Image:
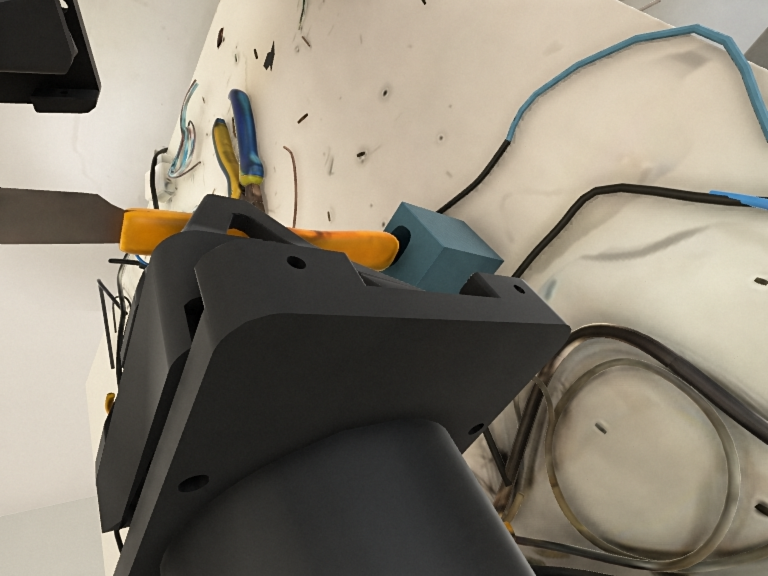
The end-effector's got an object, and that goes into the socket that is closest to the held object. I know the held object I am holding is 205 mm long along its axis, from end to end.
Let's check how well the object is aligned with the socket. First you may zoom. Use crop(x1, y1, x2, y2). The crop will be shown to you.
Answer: crop(270, 180, 420, 330)
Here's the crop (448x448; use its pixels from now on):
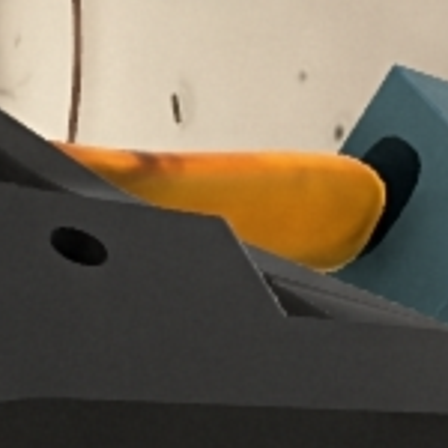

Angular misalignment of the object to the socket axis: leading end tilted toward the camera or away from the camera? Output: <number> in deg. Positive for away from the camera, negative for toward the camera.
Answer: -2

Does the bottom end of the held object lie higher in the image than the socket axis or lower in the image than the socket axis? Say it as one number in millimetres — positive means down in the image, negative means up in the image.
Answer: 3

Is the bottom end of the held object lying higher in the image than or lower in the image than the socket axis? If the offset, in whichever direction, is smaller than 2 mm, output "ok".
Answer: Lower

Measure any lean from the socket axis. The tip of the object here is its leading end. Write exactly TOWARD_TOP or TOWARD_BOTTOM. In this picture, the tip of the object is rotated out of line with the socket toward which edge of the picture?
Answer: TOWARD_TOP

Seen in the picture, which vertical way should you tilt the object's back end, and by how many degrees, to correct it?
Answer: Up, 5°

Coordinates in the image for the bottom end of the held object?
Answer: (363,218)

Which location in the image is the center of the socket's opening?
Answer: (372,197)

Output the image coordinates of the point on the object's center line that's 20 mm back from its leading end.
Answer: (255,210)

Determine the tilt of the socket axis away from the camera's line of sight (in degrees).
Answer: 45

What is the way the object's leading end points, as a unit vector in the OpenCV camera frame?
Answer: [0.75, 0.00, 0.67]

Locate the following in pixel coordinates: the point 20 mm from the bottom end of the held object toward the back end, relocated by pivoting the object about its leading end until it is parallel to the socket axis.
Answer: (260,197)

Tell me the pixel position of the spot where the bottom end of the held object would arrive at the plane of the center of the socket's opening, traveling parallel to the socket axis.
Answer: (369,219)
